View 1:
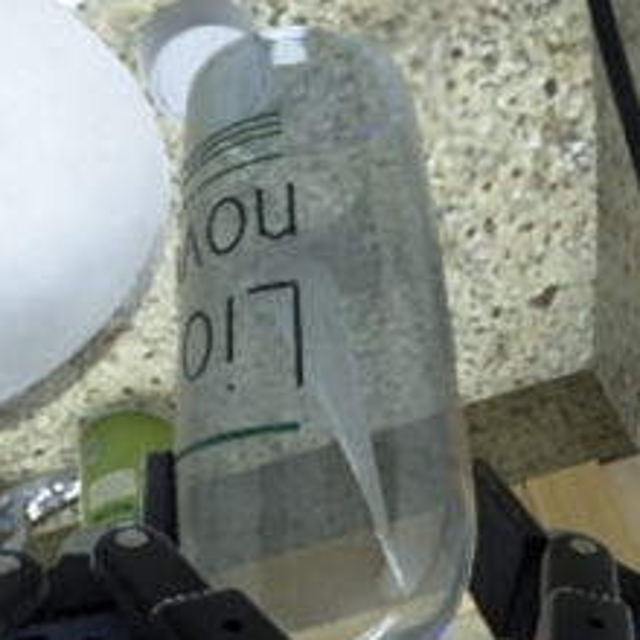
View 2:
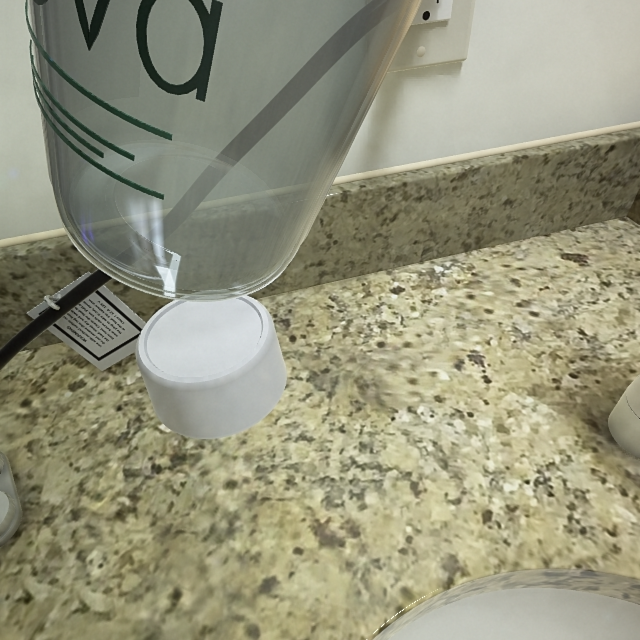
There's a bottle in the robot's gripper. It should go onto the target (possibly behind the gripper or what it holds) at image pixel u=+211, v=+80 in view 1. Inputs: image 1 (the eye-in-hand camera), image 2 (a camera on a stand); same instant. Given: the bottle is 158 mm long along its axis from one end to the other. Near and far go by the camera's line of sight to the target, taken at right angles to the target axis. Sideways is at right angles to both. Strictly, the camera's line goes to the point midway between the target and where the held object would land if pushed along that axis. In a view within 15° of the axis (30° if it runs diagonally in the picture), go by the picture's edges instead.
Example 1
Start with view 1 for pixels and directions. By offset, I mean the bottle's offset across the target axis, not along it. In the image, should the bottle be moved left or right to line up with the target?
Left
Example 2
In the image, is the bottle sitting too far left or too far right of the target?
Right
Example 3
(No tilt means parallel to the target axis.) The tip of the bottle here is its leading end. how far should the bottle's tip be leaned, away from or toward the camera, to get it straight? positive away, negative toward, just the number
+19°
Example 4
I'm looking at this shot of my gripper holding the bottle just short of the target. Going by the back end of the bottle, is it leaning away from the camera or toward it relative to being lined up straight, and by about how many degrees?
Away from the camera, 19°
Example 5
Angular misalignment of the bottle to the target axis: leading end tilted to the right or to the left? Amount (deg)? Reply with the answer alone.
Right, 16 degrees
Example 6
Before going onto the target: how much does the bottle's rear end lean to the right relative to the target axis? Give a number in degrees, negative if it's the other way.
-16
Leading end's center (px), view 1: (298, 98)
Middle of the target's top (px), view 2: (204, 331)
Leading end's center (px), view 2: (186, 214)
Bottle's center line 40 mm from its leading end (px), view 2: (217, 50)
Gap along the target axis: 21.5 mm
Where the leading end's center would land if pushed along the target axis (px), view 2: (205, 283)
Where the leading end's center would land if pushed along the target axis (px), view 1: (280, 65)
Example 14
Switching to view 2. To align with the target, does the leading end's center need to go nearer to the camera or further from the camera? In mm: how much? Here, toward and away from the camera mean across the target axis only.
Nearer, 18.2 mm
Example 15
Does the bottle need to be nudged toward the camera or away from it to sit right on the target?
Toward it
